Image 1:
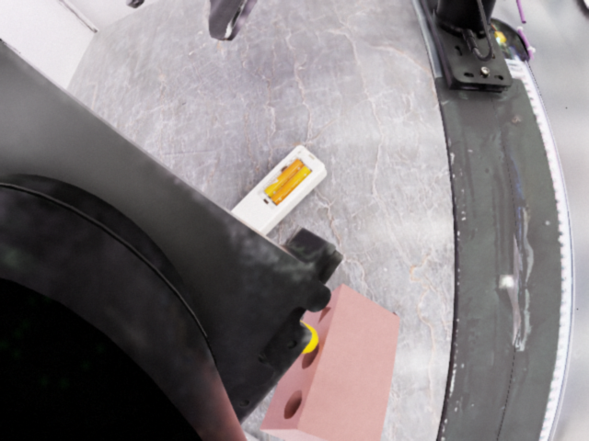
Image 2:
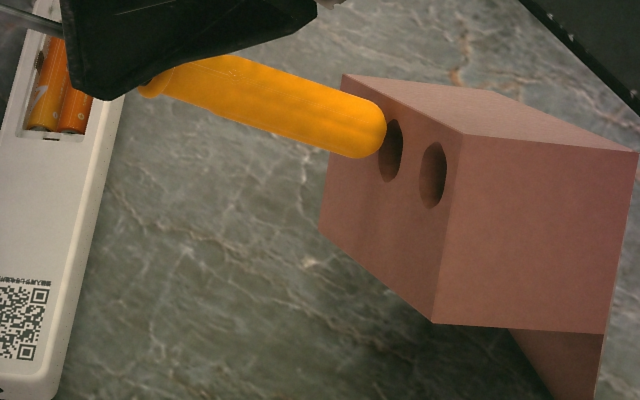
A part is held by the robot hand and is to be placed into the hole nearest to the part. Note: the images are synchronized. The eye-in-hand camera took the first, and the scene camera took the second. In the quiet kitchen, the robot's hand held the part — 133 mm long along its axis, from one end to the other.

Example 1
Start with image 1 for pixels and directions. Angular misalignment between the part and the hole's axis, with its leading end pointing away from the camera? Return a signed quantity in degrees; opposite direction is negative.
+13
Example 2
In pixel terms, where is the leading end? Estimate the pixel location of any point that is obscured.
[313, 344]
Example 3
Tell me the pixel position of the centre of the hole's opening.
[310, 355]
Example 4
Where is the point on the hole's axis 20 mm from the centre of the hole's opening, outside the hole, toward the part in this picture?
[280, 339]
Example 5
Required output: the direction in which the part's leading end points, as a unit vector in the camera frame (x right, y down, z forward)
[0.76, 0.59, 0.29]
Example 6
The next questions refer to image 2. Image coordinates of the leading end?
[379, 135]
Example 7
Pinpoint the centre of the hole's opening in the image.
[390, 151]
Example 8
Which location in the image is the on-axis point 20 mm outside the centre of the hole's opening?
[323, 144]
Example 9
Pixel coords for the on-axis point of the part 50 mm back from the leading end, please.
[226, 85]
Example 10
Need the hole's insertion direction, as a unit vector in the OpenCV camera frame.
[0.94, 0.08, 0.34]
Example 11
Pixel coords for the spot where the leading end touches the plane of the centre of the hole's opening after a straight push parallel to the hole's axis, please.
[385, 136]
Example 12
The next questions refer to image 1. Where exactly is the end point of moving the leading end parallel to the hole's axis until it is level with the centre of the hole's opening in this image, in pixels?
[315, 345]
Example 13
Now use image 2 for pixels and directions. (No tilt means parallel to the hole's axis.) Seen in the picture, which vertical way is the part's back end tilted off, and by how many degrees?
Up, 11°
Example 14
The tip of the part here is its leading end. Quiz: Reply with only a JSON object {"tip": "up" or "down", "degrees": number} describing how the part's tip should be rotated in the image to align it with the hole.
{"tip": "up", "degrees": 11}
